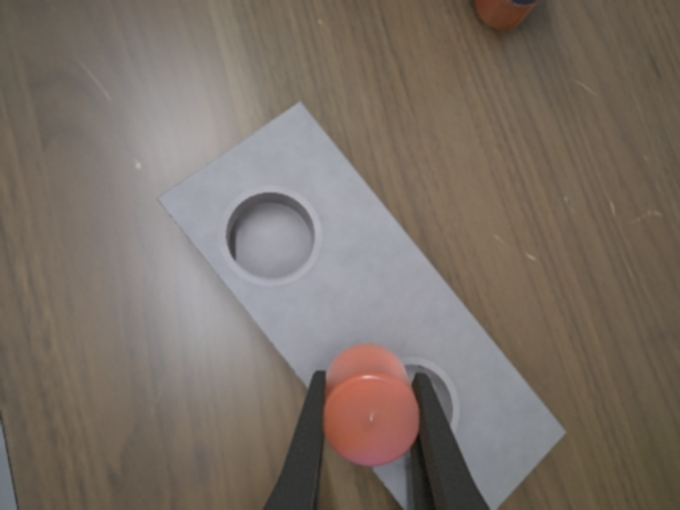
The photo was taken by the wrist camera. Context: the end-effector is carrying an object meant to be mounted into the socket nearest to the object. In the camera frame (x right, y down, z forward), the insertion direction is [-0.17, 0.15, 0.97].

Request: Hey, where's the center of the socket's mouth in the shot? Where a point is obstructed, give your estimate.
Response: (411,409)

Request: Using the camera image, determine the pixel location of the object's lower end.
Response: (366,384)

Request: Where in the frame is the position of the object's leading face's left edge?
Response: (324,382)

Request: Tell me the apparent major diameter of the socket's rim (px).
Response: 92

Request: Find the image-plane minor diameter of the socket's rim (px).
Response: 84

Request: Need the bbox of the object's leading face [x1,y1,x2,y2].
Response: [325, 343, 407, 423]

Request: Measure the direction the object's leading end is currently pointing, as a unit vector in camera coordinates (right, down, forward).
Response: [0.01, -0.09, 1.00]

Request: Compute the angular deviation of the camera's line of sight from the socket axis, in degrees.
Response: 22

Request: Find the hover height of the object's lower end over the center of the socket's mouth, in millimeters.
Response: 5.4

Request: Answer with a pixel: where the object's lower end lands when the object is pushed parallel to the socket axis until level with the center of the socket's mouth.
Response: (362,381)

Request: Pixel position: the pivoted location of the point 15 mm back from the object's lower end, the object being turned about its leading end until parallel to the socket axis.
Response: (378,391)

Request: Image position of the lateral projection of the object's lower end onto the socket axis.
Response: (416,413)

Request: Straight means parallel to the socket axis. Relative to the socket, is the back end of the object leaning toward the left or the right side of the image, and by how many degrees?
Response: Toward the left side, 10 degrees

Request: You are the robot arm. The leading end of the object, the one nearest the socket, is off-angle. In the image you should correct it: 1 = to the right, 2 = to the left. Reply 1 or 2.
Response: 2

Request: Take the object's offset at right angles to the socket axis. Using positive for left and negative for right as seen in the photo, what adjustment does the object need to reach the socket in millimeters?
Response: -17.0 mm

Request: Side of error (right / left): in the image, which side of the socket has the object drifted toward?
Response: Left

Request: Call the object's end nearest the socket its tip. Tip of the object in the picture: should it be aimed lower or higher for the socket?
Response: lower

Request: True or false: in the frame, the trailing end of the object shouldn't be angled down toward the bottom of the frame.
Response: True

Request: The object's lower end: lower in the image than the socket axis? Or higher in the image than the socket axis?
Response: Higher

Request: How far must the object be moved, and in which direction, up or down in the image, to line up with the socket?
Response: 9.7 mm down
